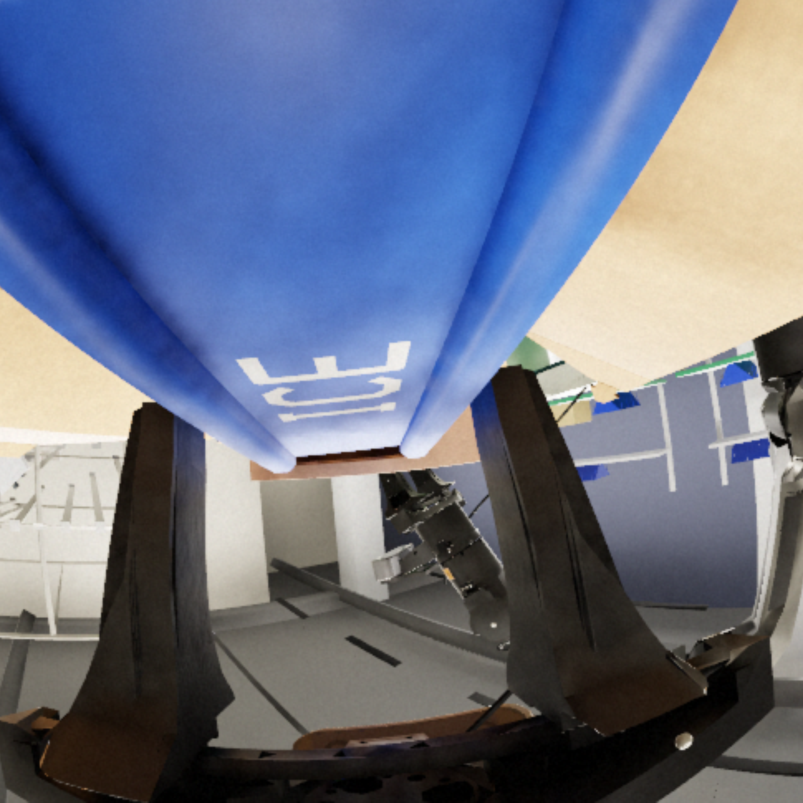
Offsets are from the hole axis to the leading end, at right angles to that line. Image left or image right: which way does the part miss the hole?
Image left
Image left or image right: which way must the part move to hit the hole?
Image right
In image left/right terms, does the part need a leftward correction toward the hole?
No
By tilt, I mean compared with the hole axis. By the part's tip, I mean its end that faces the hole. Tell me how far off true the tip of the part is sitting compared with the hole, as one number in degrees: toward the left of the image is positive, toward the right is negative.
-2°
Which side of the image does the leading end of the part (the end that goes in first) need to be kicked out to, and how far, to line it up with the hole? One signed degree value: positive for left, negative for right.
2°
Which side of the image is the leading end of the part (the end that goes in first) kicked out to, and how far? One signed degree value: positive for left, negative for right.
-2°
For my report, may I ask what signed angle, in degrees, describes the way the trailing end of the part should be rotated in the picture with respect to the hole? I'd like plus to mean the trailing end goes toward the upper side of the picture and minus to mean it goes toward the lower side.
-9°
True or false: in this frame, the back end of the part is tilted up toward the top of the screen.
True
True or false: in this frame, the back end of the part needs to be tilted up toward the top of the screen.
False
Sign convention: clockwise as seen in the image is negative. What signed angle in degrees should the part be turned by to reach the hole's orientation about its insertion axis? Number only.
-2
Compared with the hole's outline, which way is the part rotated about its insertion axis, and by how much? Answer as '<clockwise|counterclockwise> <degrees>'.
counterclockwise 2
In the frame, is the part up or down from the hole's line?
It's down from the line in the frame.
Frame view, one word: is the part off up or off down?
down
